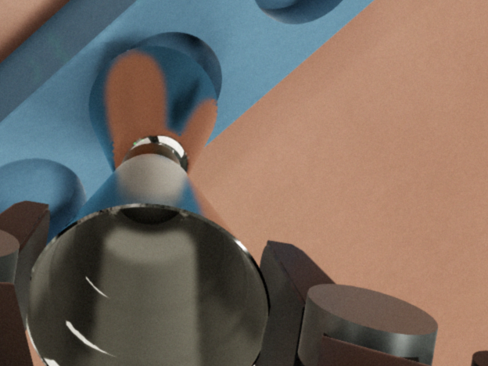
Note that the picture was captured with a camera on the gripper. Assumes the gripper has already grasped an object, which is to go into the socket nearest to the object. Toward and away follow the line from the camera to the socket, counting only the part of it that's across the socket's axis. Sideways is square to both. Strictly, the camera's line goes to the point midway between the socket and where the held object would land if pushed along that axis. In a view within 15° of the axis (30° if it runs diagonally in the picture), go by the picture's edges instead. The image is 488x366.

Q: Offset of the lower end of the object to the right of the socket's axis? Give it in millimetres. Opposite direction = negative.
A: -7.4
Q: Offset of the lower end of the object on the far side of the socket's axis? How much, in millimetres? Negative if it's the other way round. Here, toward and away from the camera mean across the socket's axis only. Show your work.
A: Leading end at (152, 107), socket at (164, 90)
Gap along the axis ≈ 17.3 mm
Pushed straight in, it lands at (137, 86)
Its miss has a component of 18.8 px to the near side
Scale that way ≈ 2.21 px/mm
Offset = 18.8 / 2.21 = 8.5 mm
Answer: -8.5
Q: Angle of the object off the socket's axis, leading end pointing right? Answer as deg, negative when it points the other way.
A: +11
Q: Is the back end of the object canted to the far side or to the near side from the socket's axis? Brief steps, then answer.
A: Leading end at (152, 107)
50 mm back along its center line: (150, 166)
If it were straight, that would be at (209, 186)
The difference has a component of 42.6 px to the near side
At about 2.7 px/mm, that's 42.6 / 2.7 = 15.8 mm
Its back end leans asin(15.8 / 50) = 18° that way, so its leading end points to the far side
Answer: Near side
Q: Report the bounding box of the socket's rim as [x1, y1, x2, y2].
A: [104, 31, 221, 144]
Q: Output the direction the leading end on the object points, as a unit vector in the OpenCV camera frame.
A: [0.06, -0.28, 0.96]
